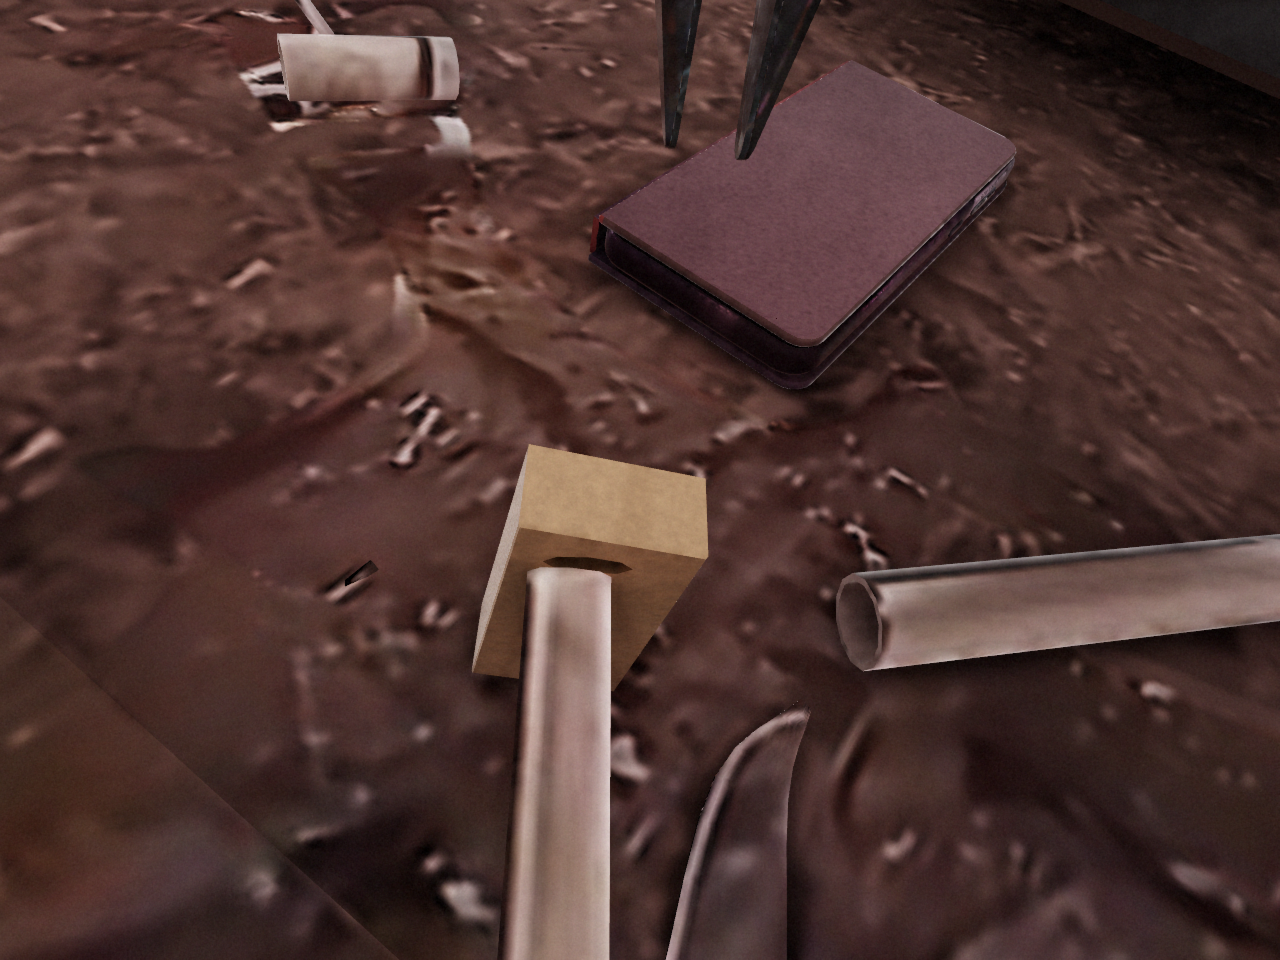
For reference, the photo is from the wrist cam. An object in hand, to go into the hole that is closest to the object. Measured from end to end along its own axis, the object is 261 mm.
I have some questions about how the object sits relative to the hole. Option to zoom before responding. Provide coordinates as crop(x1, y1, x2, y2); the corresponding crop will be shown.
crop(420, 520, 740, 840)
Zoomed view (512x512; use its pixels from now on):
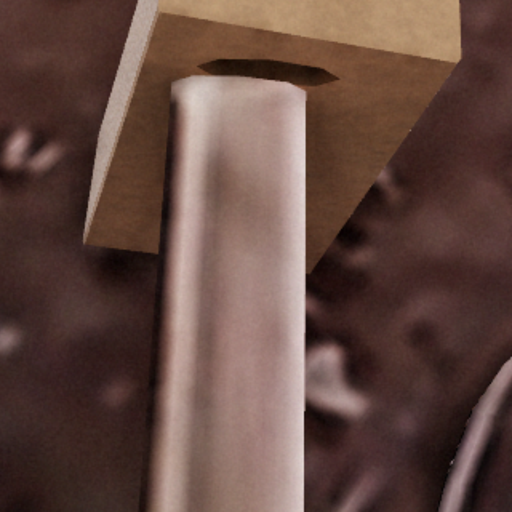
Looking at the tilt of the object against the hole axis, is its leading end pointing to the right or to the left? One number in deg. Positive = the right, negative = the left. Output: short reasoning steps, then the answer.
Leading end at [239, 86]
30 mm back along its center line: [227, 373]
If it were straight, that would be at [215, 375]
The difference has a component of 11.6 px to the right
At about 11.1 px/mm, that's 11.6 / 11.1 = 1.0 mm
Its rear end leans asin(1.0 / 30) = 2° that way, so its leading end points to the left
Final answer: -2
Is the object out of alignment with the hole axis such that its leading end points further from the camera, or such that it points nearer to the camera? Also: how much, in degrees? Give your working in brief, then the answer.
Leading end at [239, 86]
30 mm back along its center line: [227, 373]
If it were straight, that would be at [215, 375]
The difference has a component of 1.9 px nearer to the camera
At about 3.57 px/mm, that's 1.9 / 3.57 = 0.5 mm
Its rear end leans asin(0.5 / 30) = 1° that way, so its leading end points further from the camera
Final answer: further, 1°
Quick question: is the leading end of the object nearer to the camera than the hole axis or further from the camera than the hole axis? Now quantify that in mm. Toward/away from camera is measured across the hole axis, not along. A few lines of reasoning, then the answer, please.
Leading end at [239, 86], hole at [268, 72]
Gap along the axis ≈ 0.6 mm
Pushed straight in, it lands at [239, 81]
Its miss has a component of 10.6 px further from the camera
Scale that way ≈ 4.87 px/mm
Offset = 10.6 / 4.87 = 2.2 mm
Final answer: further, 2.2 mm
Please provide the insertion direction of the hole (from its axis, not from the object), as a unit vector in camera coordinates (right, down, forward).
[0.02, -0.80, 0.60]
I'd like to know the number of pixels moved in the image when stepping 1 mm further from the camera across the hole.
4.9
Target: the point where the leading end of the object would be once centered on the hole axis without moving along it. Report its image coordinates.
[268, 77]
